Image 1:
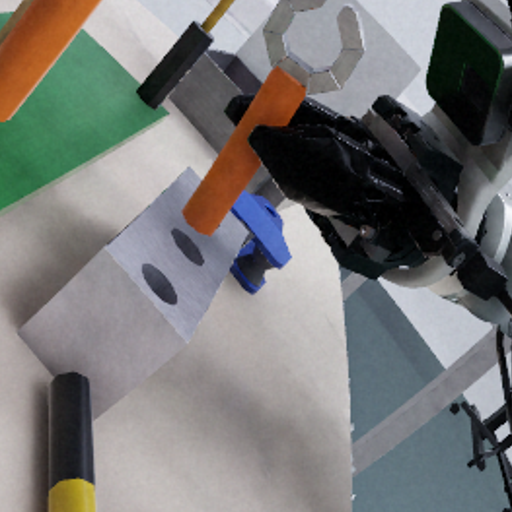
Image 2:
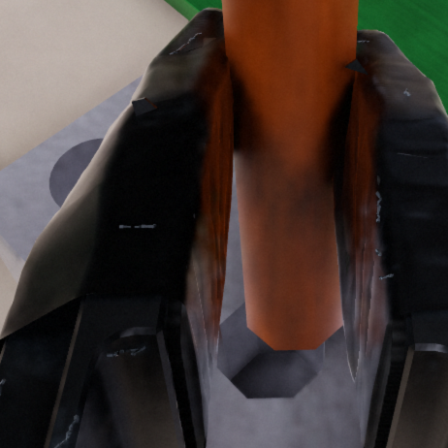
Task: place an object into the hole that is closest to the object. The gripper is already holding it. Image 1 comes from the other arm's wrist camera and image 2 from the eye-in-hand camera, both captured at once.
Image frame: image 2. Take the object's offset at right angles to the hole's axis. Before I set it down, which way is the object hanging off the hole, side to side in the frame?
Right
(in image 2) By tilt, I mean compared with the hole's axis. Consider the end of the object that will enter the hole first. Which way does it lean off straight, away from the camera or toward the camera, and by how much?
Toward the camera, 13°
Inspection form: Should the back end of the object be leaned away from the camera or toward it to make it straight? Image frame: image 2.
The back end should be leaned 13° toward the camera.
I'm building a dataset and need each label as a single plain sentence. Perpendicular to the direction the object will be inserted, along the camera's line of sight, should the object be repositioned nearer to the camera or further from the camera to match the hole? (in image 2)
It should be repositioned nearer to the camera.
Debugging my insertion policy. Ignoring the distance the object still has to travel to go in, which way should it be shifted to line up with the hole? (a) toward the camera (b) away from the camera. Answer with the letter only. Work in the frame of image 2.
a
